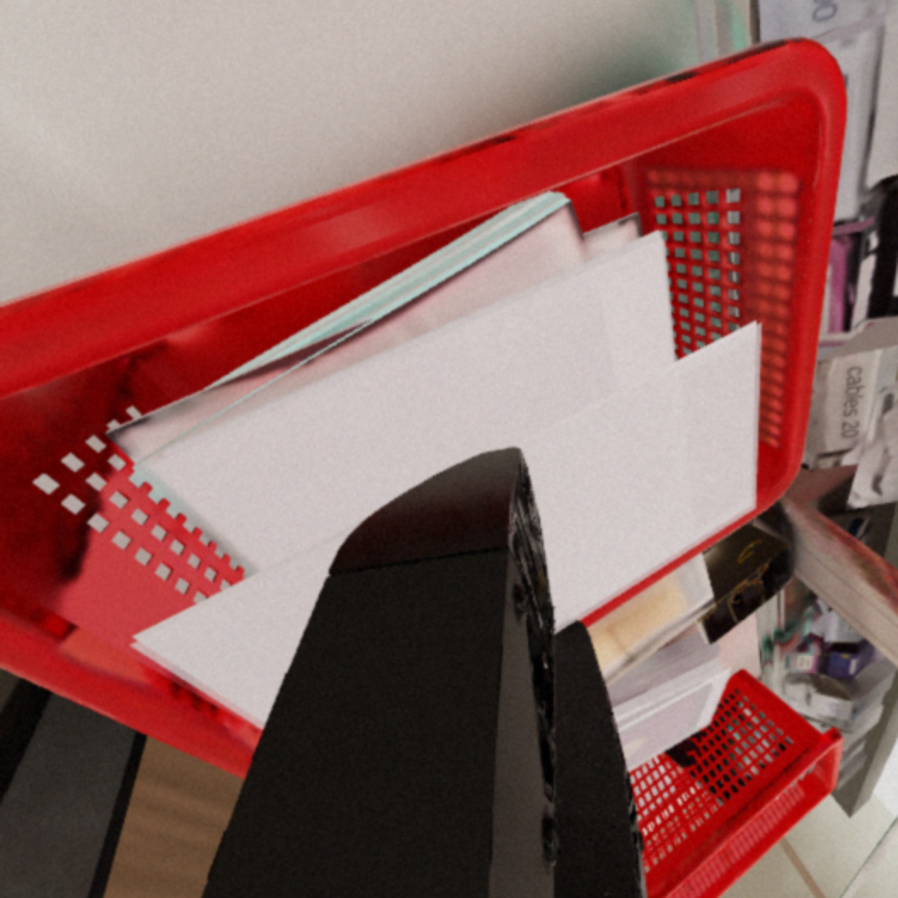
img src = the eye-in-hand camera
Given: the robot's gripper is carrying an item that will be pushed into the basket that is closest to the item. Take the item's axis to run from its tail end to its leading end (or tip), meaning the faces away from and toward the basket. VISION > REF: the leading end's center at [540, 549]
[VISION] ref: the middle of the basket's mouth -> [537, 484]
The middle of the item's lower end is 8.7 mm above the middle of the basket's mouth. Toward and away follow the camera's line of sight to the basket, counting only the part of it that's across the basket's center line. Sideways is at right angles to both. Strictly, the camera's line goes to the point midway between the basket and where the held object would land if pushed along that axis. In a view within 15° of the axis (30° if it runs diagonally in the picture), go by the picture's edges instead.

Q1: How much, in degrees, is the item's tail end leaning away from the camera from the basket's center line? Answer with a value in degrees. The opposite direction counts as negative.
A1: 0
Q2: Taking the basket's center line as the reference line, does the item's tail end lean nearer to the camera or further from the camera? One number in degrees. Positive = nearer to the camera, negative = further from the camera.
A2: 0
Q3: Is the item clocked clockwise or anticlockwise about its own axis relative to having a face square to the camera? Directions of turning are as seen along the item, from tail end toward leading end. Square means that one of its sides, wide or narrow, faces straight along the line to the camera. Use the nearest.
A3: clockwise
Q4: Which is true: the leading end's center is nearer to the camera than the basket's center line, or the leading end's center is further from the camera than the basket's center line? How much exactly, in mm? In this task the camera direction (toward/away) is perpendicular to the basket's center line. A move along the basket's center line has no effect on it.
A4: 16 mm further
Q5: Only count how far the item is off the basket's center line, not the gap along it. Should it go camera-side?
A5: Yes.
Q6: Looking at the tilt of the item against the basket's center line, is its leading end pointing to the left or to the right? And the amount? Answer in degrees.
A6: 0 degrees
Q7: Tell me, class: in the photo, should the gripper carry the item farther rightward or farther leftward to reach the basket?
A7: It should carry it farther rightward.
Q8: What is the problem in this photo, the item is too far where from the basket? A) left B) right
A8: A
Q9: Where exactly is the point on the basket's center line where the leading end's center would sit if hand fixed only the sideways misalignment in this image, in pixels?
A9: [549, 502]
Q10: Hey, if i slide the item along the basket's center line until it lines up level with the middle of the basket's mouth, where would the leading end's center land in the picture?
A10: [529, 530]
